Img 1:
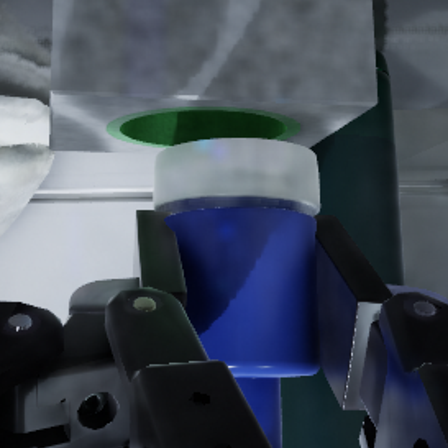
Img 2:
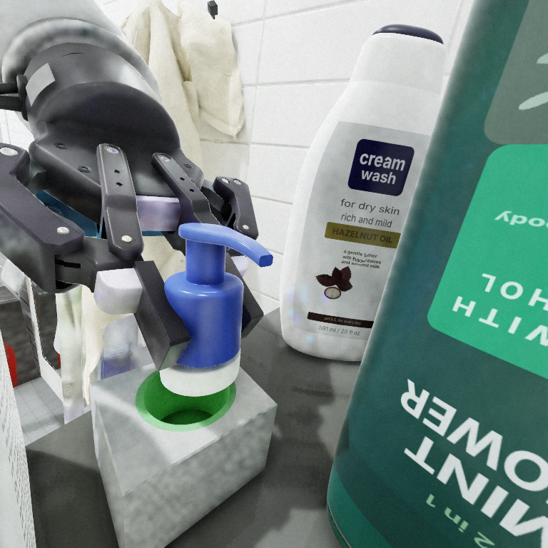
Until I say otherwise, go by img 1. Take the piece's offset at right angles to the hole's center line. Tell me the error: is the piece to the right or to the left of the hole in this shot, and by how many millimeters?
To the right, 6.5 millimeters
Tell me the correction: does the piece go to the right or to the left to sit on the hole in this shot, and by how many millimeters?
To the left, 6.5 millimeters
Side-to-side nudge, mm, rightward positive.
-6.5 mm
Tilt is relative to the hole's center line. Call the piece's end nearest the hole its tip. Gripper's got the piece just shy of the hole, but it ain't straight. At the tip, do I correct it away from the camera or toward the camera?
Toward
